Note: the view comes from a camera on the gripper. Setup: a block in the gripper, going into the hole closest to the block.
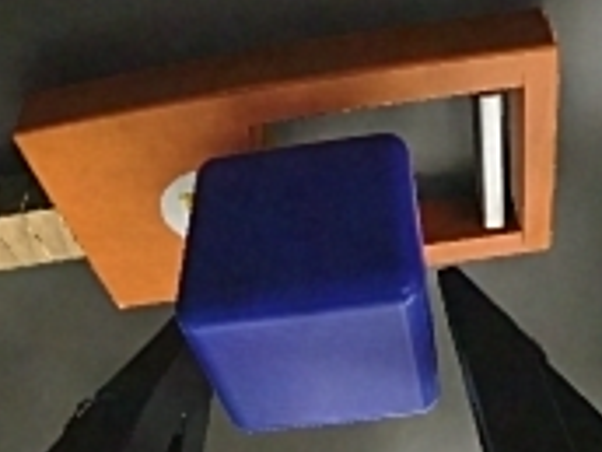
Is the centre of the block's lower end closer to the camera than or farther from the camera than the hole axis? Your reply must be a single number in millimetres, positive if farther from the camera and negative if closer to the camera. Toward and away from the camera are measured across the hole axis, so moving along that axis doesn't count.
-3.2
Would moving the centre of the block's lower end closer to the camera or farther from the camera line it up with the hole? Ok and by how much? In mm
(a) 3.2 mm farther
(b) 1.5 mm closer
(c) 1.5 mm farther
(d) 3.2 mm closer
a
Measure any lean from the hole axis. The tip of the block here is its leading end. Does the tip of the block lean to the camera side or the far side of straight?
It leans to the far side, by 4°.
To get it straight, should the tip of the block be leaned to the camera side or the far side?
Lean it 4° to the camera side.
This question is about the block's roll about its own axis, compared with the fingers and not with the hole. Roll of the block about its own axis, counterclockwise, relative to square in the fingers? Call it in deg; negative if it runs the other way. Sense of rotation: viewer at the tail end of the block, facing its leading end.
-1
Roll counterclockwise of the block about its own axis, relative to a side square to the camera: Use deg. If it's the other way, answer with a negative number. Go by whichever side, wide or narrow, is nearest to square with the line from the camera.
11
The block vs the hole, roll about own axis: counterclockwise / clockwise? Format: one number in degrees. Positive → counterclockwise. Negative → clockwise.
0
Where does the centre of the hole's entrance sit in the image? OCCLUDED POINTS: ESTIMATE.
[396, 183]
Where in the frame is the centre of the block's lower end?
[316, 209]
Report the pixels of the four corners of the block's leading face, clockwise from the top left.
[199, 154], [400, 124], [420, 258], [247, 281]
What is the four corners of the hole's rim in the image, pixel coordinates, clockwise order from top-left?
[246, 127], [523, 87], [522, 231], [293, 263]
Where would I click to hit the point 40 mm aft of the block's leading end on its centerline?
[316, 371]
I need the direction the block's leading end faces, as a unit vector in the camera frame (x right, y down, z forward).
[-0.06, -0.73, 0.68]
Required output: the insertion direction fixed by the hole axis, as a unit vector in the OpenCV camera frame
[-0.08, -0.78, 0.62]
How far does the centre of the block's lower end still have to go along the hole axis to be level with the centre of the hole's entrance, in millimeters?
8.9 mm
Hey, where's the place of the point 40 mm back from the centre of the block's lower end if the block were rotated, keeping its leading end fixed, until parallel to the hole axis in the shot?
[322, 380]
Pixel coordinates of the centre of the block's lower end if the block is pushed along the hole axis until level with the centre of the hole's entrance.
[315, 178]
